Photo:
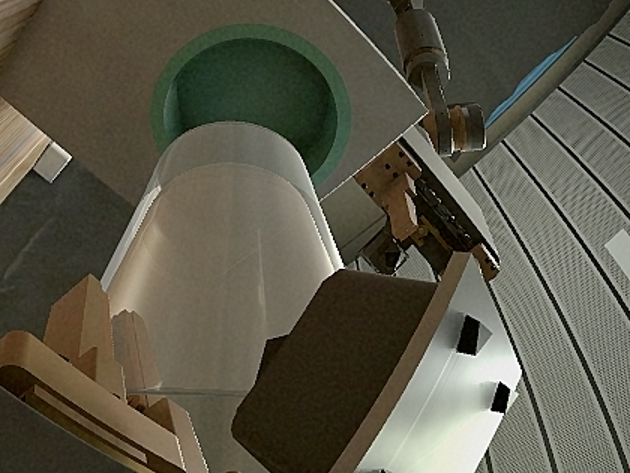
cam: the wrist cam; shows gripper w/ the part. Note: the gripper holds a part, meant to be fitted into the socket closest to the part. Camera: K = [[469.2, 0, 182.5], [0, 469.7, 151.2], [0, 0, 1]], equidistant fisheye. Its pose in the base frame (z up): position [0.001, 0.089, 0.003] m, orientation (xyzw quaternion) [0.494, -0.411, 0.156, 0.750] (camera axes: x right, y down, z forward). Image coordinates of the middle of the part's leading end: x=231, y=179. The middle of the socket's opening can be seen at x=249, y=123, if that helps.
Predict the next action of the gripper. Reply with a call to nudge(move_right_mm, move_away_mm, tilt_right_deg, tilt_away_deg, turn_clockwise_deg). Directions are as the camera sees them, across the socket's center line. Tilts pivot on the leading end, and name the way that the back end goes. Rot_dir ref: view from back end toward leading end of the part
nudge(4.3, -20.9, -5, -11, 0)
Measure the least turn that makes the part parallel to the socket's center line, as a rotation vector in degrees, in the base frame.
[-10, 0, -7]
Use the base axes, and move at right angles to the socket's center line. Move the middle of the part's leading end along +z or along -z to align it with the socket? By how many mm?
8 mm -z
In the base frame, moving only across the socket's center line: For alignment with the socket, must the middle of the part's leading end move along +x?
yes
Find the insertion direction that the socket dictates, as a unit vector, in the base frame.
[0.00, -1.00, 0.00]
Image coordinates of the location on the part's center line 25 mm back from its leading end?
x=229, y=227
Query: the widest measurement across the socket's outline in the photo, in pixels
174
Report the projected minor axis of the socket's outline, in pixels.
159
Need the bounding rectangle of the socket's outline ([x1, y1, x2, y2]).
[164, 38, 337, 197]
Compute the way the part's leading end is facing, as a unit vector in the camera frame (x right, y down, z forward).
[0.10, -0.63, 0.77]
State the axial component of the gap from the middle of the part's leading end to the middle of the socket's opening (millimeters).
10
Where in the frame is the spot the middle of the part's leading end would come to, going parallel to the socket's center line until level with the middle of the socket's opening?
x=233, y=168
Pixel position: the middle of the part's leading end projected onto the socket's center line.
x=248, y=134
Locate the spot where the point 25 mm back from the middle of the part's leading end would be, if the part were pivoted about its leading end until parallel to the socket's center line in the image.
x=225, y=216
